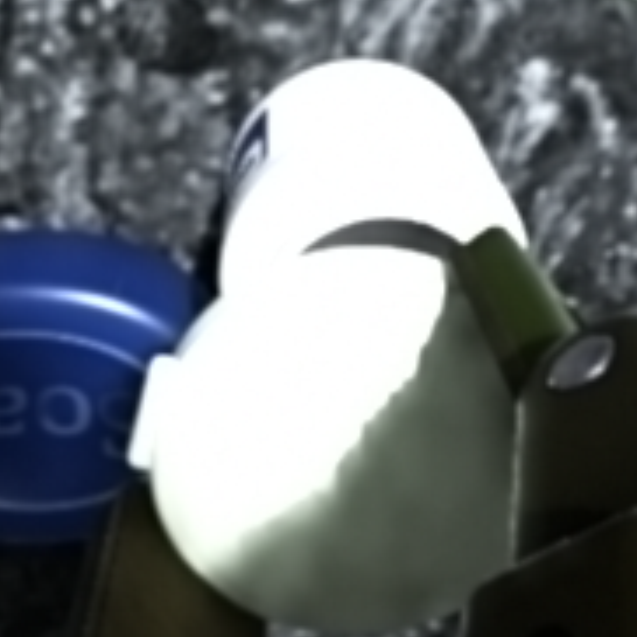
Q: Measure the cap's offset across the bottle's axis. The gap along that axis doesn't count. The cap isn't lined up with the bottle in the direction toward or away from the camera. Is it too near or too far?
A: Too near
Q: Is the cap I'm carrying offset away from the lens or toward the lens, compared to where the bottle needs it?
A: It's offset toward the lens.
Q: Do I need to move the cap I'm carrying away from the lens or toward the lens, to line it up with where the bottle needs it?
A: I need to move it away from the lens.
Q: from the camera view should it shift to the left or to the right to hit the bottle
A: to the right
